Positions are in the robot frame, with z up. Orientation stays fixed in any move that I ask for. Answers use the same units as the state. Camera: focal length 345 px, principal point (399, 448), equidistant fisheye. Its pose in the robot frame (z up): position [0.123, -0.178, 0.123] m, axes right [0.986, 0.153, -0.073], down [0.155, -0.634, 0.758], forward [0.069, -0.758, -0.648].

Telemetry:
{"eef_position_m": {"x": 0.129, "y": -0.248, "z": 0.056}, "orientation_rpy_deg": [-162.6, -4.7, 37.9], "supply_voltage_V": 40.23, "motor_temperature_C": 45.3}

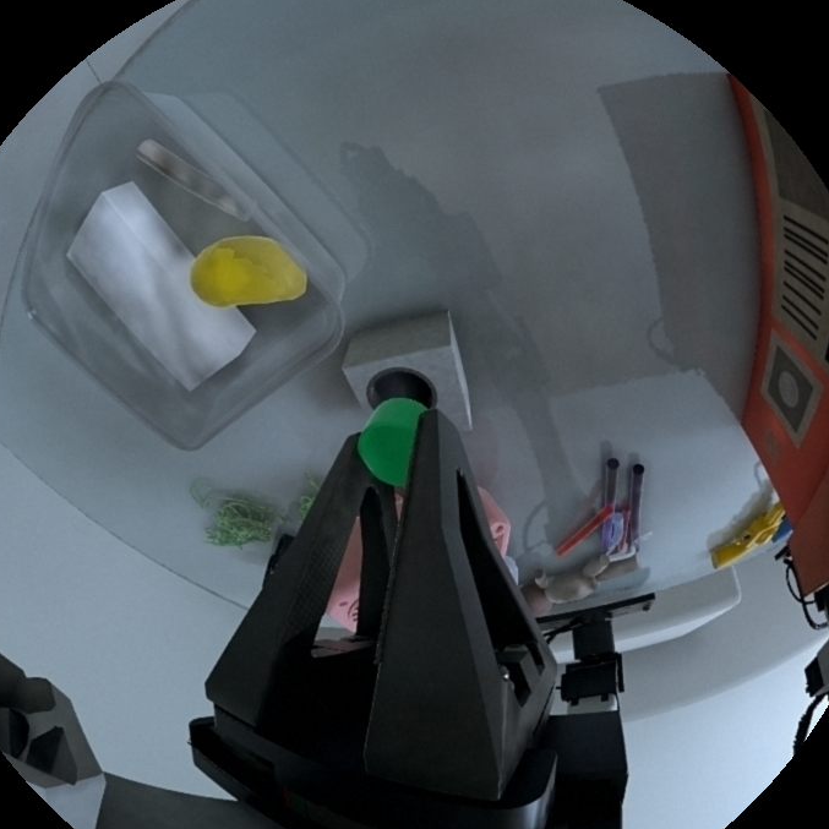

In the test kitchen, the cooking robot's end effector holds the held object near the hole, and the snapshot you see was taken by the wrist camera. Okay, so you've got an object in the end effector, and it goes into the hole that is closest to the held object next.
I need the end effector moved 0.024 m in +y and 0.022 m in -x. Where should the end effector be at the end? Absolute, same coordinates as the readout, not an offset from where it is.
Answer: {"x": 0.107, "y": -0.224, "z": 0.056}
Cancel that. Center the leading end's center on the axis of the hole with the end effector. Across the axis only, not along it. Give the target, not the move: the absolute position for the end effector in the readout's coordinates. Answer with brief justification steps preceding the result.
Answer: Now at {"x": 0.129, "y": -0.248, "z": 0.056}
Move by {"x": -0.001, "y": -0.012, "z": 0.000}
x: 0.129 - 0.001 = 0.128
y: -0.248 - 0.012 = -0.260
z: 0.056 + 0.000 = 0.056
Answer: {"x": 0.128, "y": -0.260, "z": 0.056}
